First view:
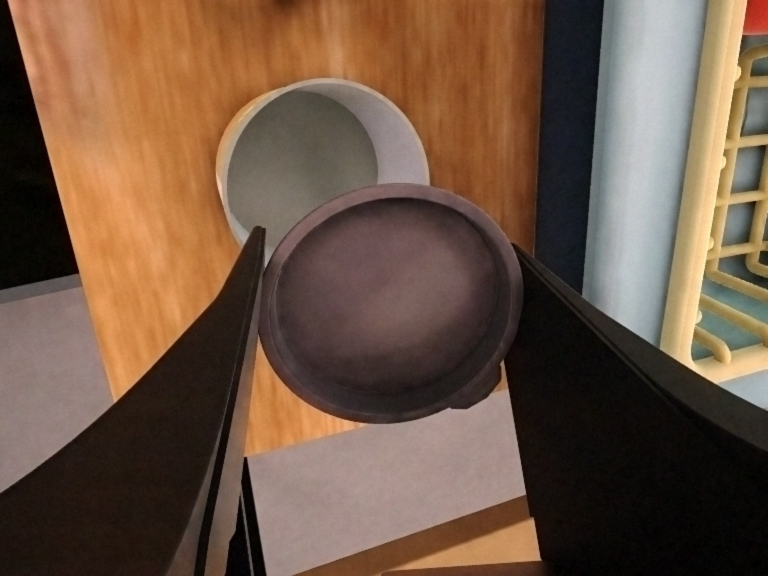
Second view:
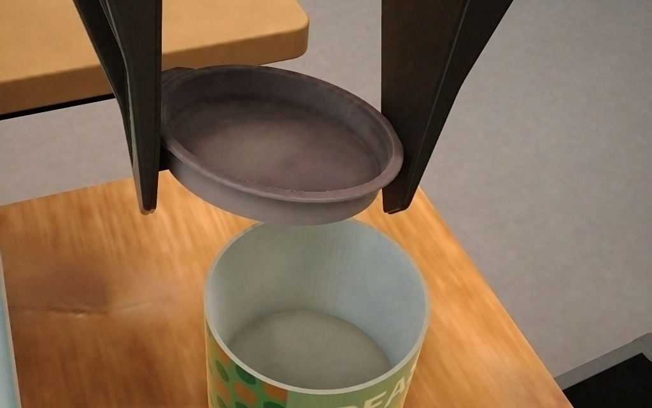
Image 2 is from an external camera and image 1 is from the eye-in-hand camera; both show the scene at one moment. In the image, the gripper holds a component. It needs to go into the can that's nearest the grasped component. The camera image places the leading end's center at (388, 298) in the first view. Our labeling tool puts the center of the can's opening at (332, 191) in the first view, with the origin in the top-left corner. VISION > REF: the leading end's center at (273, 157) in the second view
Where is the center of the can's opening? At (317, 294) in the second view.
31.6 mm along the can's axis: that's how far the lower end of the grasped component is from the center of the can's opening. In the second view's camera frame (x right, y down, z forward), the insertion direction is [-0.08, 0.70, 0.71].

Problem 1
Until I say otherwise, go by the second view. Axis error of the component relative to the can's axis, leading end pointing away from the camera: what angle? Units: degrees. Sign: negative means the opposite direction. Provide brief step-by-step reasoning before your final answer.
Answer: If it were straight, the component would be seen about 48° from end-on
It's seen about 59° from end-on
Its back end leans 59 - 48 = 11° away from the camera, so its leading end points towards the camera
So: -11
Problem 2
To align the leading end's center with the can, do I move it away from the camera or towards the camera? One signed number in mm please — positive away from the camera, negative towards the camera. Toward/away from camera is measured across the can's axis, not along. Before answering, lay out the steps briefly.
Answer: The second view: leading end at (273, 157), can at (317, 294)
The first view: leading end at (388, 298), can at (332, 191)
Let g be the gap along the axis, d the offset away from the second view's camera, and s the offset to the right in the second view
s ≈ -14.6 mm
In the second view it looks 34.8 mm out along the axis: 0.61 g + 0.79 d + 0.04 s = 34.8
In the first view it looks 17.5 mm across the axis (down is positive): 0.98 d + 0.18 s = 17.5
Solving: g = 31.4 mm, d = 20.5 mm
So: -20.5
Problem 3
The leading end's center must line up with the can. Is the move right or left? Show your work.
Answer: Leading end at (273, 157), can at (317, 294)
Gap along the axis ≈ 31.6 mm
Pushed straight in, it lands at (270, 236)
Its miss has a component of 50.6 px left
Scale that way ≈ 3.47 px/mm
Offset = 50.6 / 3.47 = 14.6 mm
So: right
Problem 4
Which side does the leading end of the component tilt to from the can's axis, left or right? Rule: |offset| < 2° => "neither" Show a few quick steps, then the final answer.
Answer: Leading end at (273, 157)
10 mm back along its center line: (280, 125)
If it were straight, that would be at (274, 128)
The difference has a component of 5.5 px right
At about 3.87 px/mm, that's 5.5 / 3.87 = 1.4 mm
Its back end leans asin(1.4 / 10) = 8° that way, so its leading end points left
So: left
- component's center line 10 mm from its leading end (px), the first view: (394, 315)
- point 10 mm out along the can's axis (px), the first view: (340, 196)
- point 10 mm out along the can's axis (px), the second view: (320, 271)
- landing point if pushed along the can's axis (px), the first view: (354, 267)
